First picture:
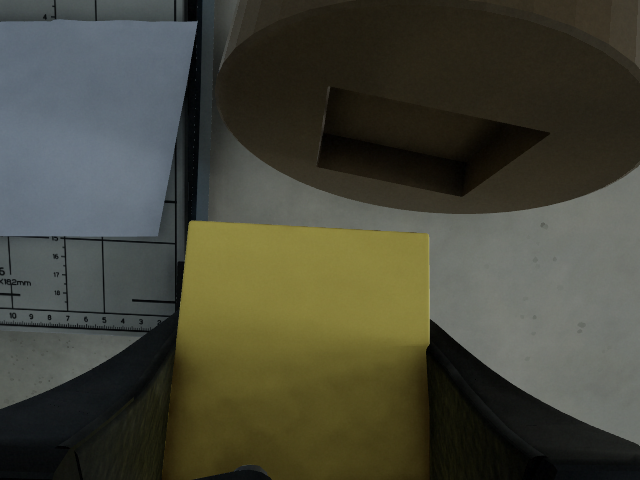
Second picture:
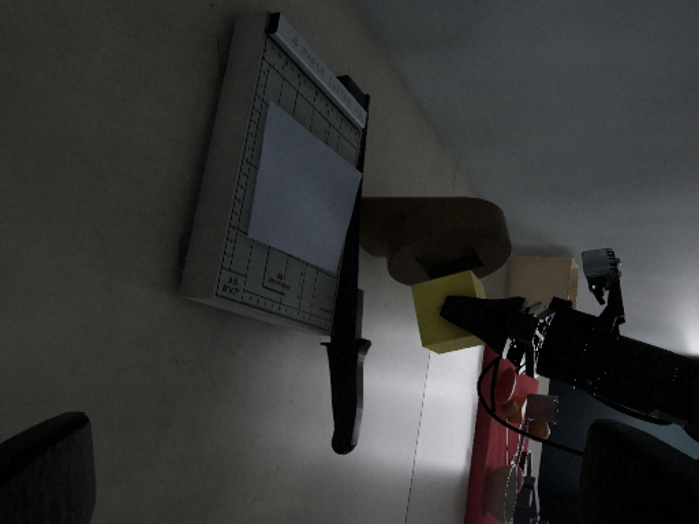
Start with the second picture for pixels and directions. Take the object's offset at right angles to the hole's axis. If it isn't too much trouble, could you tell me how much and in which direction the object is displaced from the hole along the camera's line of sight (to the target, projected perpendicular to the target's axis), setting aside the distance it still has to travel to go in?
27 mm toward the camera
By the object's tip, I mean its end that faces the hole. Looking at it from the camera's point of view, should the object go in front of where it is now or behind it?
behind
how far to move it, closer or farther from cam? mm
farther, 27 mm
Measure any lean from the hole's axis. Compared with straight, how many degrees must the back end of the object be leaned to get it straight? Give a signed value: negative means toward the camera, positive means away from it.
-9°
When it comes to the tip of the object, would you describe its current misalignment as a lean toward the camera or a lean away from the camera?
Toward
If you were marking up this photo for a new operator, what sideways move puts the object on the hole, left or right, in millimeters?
Right, 6 mm
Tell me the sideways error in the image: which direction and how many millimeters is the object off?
Left, 6 mm
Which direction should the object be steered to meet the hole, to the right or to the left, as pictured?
It should be steered to the right.
